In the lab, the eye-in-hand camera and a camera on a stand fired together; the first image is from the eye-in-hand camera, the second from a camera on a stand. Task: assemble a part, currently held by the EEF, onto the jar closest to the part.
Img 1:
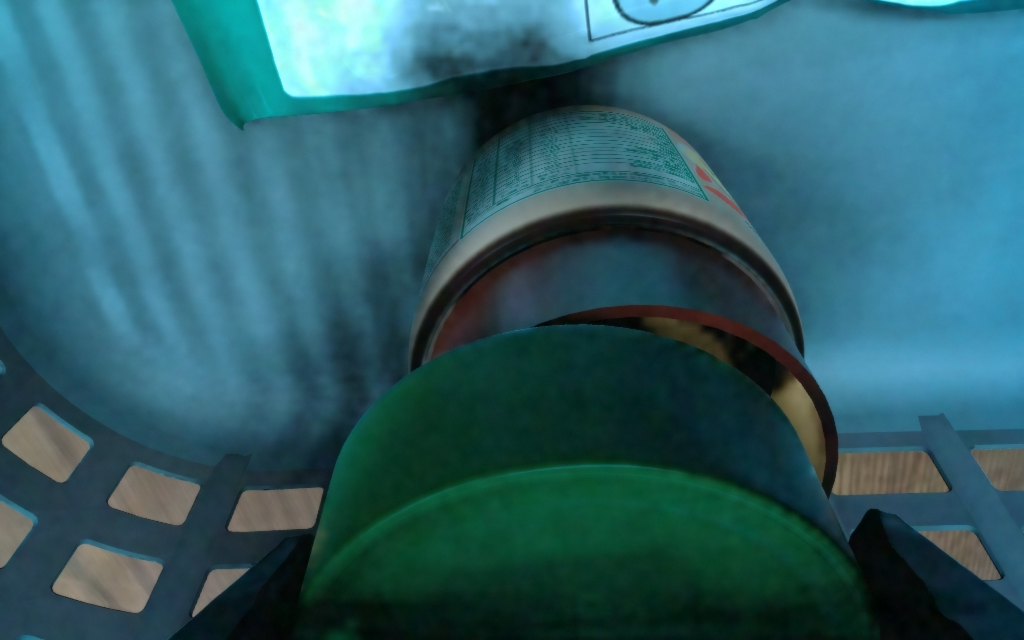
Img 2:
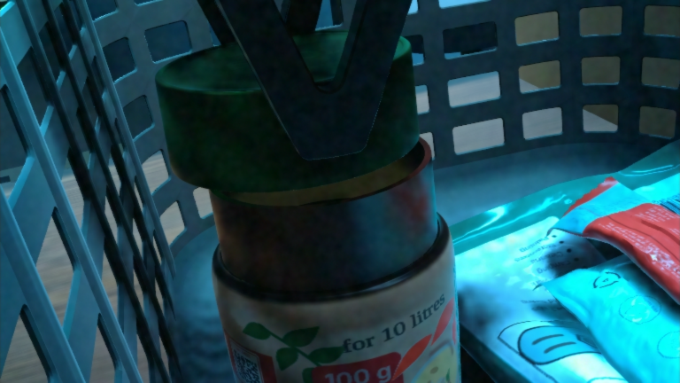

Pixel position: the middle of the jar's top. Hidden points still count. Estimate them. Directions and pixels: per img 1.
[623, 486]

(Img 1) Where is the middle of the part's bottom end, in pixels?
[568, 528]

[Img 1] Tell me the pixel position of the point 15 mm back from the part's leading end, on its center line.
[575, 619]

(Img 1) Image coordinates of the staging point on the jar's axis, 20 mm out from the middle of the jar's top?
[645, 606]

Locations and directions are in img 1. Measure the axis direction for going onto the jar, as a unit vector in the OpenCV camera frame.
[0.00, -0.52, 0.85]

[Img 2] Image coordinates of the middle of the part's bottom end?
[295, 144]

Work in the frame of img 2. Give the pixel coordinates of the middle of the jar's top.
[318, 161]

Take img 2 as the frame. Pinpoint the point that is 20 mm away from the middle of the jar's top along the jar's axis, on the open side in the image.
[308, 87]

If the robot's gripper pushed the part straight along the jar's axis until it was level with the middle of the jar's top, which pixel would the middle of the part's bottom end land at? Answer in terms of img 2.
[297, 155]

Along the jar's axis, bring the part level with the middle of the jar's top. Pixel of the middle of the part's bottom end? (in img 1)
[567, 511]

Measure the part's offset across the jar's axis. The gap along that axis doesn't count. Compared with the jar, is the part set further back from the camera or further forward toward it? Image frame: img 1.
Further back

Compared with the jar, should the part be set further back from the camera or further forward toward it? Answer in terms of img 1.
Further forward

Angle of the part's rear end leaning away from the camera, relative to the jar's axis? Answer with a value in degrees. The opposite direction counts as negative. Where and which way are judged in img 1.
-1
